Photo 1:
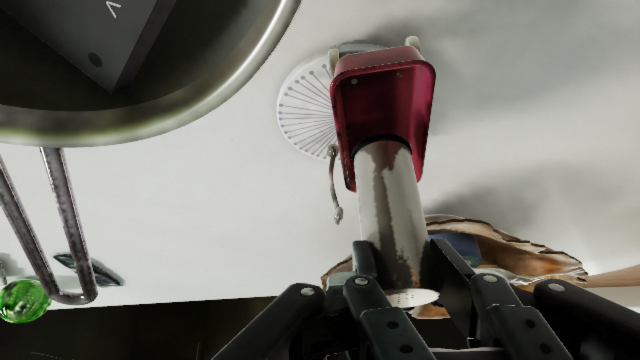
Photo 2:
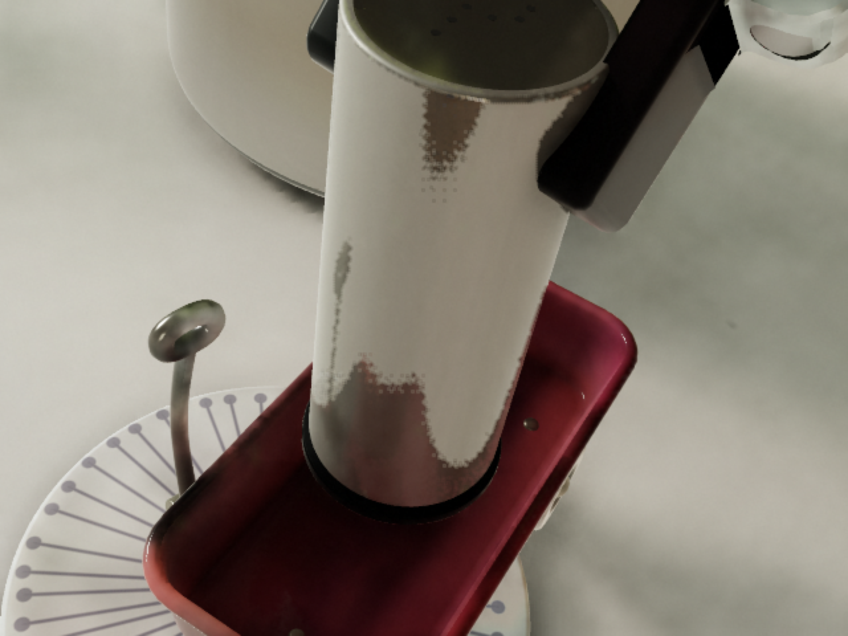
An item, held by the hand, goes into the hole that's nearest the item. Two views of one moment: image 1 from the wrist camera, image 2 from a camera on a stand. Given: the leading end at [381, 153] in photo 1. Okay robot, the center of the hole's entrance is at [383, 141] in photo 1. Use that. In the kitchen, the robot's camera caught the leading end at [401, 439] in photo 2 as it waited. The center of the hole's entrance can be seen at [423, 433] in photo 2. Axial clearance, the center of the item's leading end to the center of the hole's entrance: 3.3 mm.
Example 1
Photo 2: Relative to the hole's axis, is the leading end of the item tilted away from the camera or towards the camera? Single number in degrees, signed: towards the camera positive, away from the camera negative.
-1
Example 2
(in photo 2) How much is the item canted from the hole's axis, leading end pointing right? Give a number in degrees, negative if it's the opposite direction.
1
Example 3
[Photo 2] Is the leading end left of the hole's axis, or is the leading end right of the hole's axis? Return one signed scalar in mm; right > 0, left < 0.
-3.5
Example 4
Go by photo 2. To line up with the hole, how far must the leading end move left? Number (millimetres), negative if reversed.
-3.5
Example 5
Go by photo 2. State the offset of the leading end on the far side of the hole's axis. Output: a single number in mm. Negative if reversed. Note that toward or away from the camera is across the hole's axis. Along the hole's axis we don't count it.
-5.0
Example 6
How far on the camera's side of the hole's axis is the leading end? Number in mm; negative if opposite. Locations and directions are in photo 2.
5.0
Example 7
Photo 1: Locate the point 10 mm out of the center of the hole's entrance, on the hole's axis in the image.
[385, 155]
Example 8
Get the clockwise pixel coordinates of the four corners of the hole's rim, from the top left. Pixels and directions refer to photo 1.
[332, 78], [433, 63], [417, 184], [349, 192]
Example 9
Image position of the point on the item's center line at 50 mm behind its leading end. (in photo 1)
[393, 232]
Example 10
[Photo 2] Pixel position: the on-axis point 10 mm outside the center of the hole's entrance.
[432, 397]
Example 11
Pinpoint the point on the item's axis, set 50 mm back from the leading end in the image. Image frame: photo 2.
[442, 224]
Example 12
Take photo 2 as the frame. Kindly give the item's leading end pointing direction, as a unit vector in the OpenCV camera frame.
[-0.13, 0.67, 0.73]
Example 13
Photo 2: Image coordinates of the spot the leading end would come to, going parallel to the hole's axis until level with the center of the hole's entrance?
[398, 450]
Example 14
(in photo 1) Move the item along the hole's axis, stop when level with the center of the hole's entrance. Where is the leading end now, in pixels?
[380, 148]
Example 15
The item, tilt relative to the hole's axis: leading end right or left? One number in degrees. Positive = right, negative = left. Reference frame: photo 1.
1
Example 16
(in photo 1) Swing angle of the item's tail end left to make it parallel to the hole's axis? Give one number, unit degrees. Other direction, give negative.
-1
